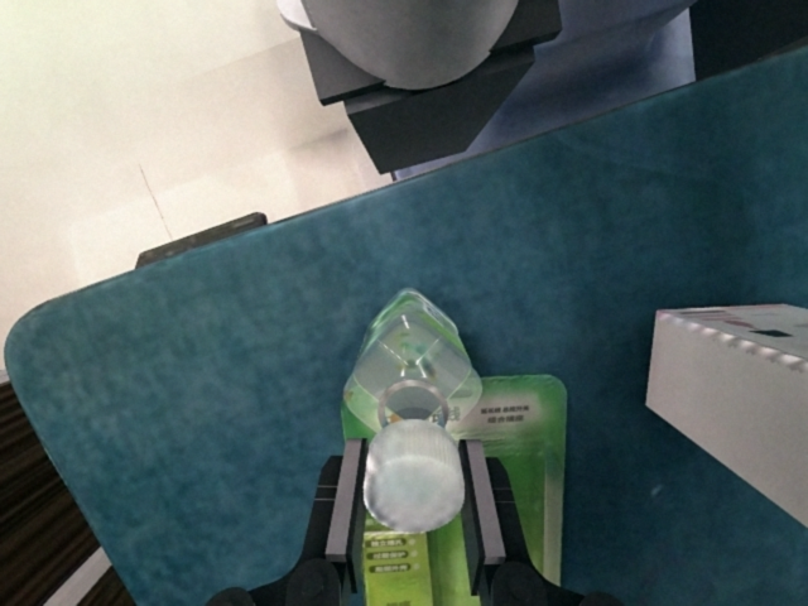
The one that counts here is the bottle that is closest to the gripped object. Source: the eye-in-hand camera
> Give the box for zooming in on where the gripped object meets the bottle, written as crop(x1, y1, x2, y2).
crop(340, 320, 530, 510)
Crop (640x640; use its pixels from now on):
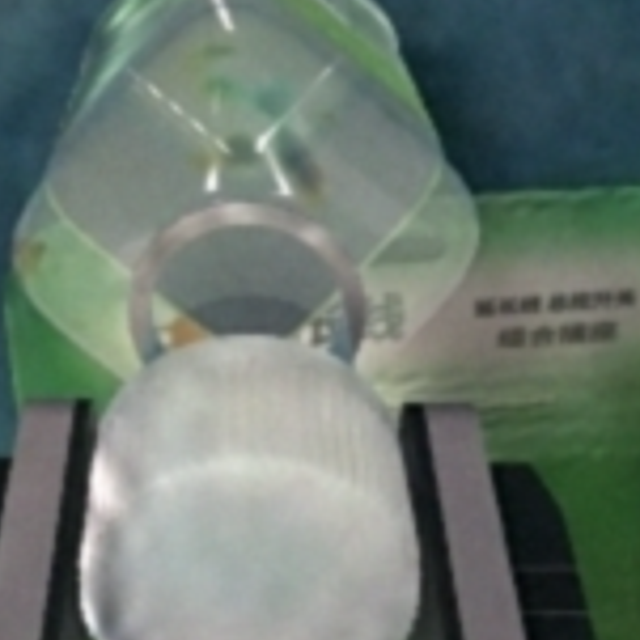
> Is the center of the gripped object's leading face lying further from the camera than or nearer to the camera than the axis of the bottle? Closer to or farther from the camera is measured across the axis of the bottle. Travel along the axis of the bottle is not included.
nearer
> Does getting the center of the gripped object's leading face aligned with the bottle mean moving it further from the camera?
yes
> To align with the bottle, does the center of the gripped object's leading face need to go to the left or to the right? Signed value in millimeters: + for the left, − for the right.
-0.4
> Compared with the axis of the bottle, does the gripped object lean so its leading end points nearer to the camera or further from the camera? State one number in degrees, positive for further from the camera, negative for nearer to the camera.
-8.7
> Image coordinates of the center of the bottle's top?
(246, 315)
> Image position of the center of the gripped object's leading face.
(247, 459)
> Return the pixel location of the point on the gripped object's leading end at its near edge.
(243, 332)
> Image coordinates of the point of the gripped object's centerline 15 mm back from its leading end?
(249, 577)
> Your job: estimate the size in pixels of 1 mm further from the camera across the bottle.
6.9
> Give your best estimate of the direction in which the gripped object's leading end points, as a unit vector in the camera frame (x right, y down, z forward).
[0.01, -0.35, 0.94]
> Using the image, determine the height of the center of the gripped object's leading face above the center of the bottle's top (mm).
36.5 mm
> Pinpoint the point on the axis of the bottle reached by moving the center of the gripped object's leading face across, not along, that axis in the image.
(251, 486)
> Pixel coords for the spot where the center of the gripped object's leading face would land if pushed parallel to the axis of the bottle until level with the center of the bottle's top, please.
(243, 293)
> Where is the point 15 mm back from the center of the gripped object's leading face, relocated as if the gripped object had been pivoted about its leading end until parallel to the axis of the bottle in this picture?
(249, 556)
